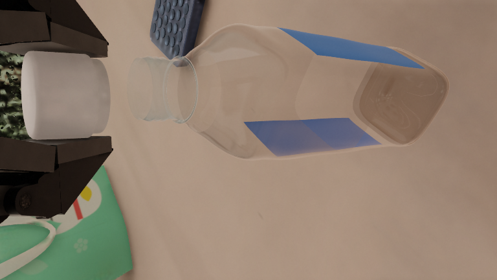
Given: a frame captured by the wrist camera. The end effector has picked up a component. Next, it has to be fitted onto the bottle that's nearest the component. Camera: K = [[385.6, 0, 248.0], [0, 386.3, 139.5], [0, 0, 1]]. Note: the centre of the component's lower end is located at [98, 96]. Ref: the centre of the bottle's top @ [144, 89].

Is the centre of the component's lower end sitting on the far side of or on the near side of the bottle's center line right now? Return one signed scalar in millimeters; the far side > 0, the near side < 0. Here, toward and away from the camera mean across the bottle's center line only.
6.7

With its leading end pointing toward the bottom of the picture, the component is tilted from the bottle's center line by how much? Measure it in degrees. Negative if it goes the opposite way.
0

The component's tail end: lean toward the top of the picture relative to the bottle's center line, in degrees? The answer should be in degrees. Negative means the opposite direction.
0
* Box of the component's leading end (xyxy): [87, 59, 110, 133]
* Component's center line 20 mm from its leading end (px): [41, 95]
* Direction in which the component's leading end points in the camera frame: [0.78, -0.06, 0.62]
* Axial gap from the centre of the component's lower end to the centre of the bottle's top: 16.2 mm
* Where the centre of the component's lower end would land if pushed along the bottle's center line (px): [137, 96]
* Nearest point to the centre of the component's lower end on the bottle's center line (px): [103, 88]
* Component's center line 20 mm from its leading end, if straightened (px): [42, 95]
